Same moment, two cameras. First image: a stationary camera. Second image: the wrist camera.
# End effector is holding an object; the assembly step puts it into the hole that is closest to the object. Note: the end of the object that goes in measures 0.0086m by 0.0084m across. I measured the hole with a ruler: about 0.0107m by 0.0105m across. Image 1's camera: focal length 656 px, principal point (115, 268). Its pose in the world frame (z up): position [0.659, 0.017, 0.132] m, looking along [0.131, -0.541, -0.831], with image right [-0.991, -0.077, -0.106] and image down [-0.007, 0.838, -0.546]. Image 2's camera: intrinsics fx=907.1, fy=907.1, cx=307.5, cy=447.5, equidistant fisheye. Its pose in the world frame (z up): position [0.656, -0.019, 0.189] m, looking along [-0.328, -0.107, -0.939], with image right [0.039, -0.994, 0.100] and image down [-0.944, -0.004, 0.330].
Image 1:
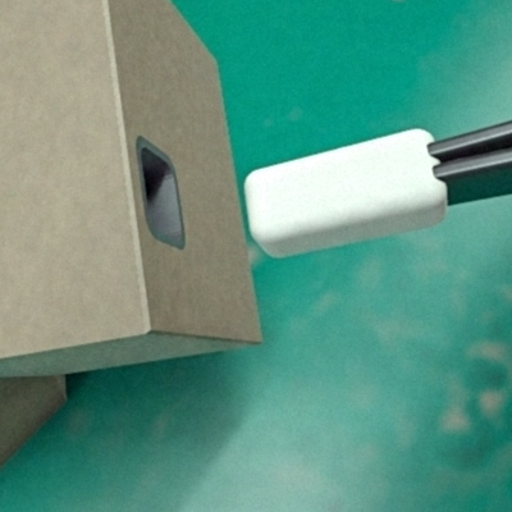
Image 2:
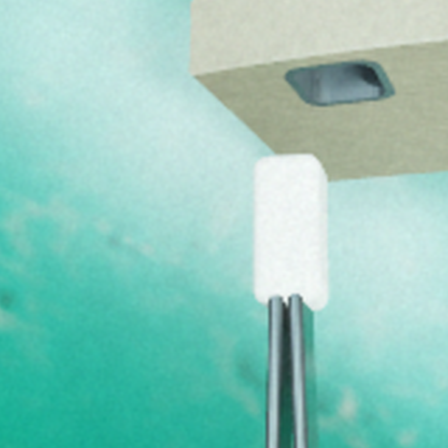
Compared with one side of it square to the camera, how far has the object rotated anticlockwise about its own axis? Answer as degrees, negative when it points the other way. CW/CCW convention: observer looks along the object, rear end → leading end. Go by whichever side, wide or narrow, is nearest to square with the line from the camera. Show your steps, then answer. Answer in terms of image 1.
Across its leading end, its midline runs from (249, 184) to (258, 253)
Square to the camera, that would run from (245, 181) to (262, 254)
So it's rolled about 22° clockwise
Answer: -22
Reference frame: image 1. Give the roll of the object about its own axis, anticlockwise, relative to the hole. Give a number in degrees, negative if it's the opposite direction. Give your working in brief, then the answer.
Across its leading end, its midline runs from (249, 184) to (258, 253)
Matched to the hole, that would run from (248, 182) to (260, 254)
So it's rolled about 8° clockwise
Answer: -8
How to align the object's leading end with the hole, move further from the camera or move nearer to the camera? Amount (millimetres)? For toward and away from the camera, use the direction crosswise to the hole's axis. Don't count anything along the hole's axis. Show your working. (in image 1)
Image 1: leading end at (254, 218), hole at (162, 194)
Image 2: leading end at (290, 162), hole at (340, 84)
Let g be the gap along the axis, d the offset away from image 1's camera, and s the offset downward in image 1
s ≈ 5.2 mm
In image 1 it looks 9.2 mm out along the axis: 0.94 g + 0.33 d - 0.01 s = 9.2
In image 2 it looks -6.5 mm across the axis (right is positive): 0.53 d - 0.85 s = -6.5
Solving: g = 11.2 mm, d = -3.9 mm
Answer: 3.9 mm further
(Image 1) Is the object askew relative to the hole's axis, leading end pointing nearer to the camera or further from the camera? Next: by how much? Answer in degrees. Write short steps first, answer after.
If it were straight, the object would be seen about 78° from end-on
It's seen about 79° from end-on
Its rear end leans 79 - 78 = 1° further from the camera, so its leading end points nearer to the camera
Answer: 1° nearer
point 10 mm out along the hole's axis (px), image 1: (240, 174)
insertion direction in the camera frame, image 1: [-0.89, 0.19, 0.42]
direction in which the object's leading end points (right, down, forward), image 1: [-0.89, 0.19, 0.41]
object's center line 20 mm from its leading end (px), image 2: (291, 315)
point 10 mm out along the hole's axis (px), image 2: (341, 154)
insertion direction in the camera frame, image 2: [0.00, -1.00, 0.03]
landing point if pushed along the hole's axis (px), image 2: (290, 83)
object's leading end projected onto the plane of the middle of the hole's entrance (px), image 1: (161, 239)
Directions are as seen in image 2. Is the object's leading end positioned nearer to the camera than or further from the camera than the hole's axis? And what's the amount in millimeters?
0.3 mm nearer
